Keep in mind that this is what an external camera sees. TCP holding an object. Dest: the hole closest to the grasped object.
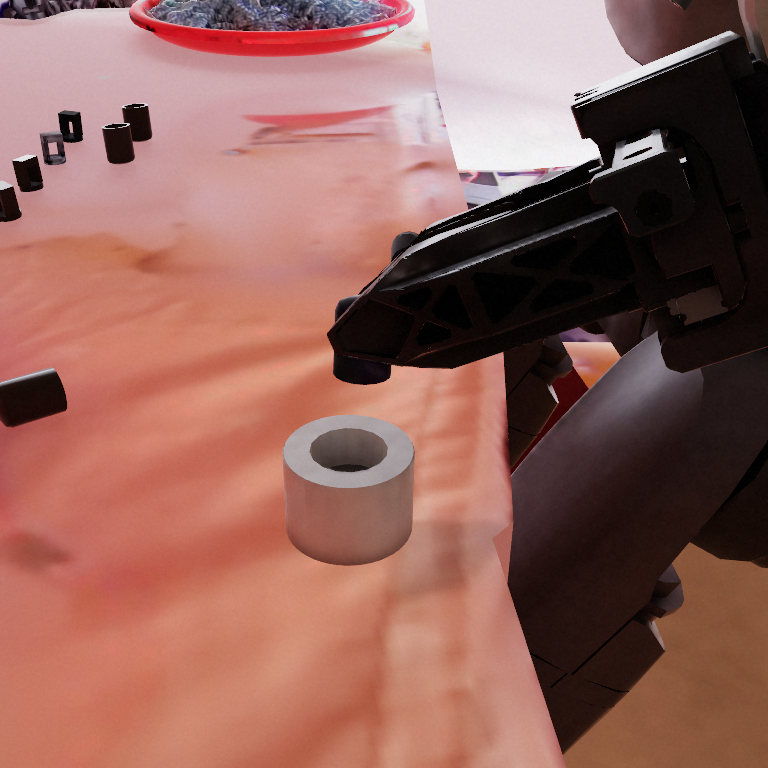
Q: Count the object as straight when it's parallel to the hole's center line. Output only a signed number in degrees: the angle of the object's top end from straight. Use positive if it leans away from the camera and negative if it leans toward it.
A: 7.0

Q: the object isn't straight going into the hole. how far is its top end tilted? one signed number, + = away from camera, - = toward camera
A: +7.0°

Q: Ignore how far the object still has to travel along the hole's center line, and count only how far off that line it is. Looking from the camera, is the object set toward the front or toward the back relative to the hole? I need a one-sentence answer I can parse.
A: It is set toward the back.

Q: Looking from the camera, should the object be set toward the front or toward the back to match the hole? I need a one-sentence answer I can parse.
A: It should be set toward the front.

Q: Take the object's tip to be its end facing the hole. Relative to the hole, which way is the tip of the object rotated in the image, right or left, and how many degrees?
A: Left, 2.3 degrees

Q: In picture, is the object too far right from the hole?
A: Yes
